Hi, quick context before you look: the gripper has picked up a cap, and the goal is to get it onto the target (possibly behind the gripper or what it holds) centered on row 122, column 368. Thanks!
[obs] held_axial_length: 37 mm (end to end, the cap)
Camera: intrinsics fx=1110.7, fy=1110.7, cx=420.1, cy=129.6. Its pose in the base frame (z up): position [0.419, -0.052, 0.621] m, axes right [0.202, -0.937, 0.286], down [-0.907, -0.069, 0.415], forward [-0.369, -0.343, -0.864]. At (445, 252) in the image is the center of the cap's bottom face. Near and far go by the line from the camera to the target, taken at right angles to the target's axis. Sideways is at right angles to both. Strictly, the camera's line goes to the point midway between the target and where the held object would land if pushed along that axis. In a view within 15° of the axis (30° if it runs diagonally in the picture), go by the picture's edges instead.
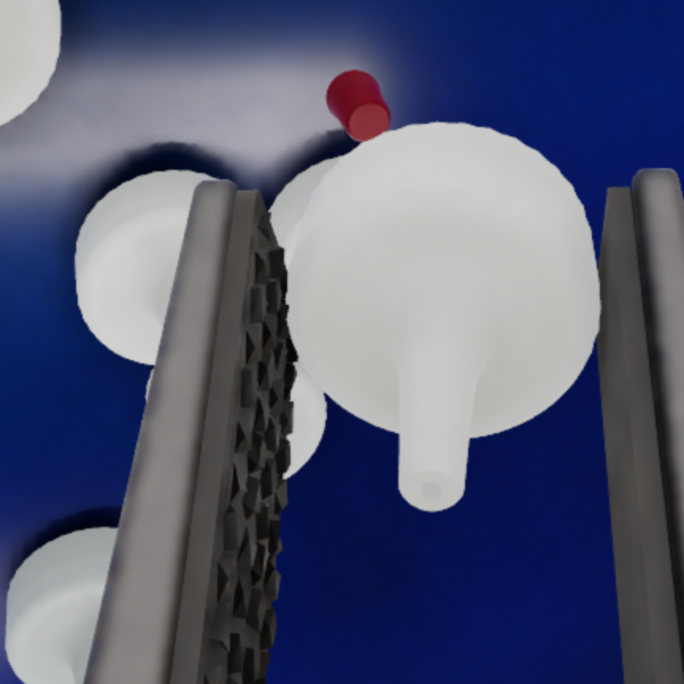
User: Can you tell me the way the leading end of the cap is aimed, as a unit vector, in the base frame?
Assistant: [0.07, -0.33, -0.94]
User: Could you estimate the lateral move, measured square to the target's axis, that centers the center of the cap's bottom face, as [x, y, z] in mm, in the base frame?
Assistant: [-0.2, -0.4, 0.0]
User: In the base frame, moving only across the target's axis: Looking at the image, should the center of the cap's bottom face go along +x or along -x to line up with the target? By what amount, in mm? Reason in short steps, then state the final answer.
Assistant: Move right ≈ 0.2 mm, along [0.63, -0.78, 0.00]
Move farther from the camera ≈ 0.4 mm, along [-0.78, -0.63, 0.00]
x: 0.2 × 0.63 + 0.4 × -0.78 = -0.2 mm
=> 0.2 mm -x
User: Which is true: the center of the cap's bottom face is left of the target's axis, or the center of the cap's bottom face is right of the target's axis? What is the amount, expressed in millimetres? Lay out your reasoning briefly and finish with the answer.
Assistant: Leading end at (445, 252), target at (368, 122)
Gap along the axis ≈ 36.5 mm
Pushed straight on, it lands at (366, 121)
Its miss has a component of 1.3 px left
Scale that way ≈ 7.05 px/mm
Offset = 1.3 / 7.05 = 0.2 mm
=> 0.2 mm left
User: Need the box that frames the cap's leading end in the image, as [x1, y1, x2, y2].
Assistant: [300, 120, 591, 369]
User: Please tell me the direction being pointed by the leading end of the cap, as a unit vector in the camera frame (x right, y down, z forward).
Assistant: [0.05, -0.43, 0.90]
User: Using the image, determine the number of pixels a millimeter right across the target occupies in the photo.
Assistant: 7.0
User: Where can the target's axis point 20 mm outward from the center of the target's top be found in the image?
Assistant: (407, 187)
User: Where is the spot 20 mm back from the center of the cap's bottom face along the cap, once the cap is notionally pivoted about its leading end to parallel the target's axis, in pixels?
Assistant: (507, 356)
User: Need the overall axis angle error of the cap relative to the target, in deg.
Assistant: 20
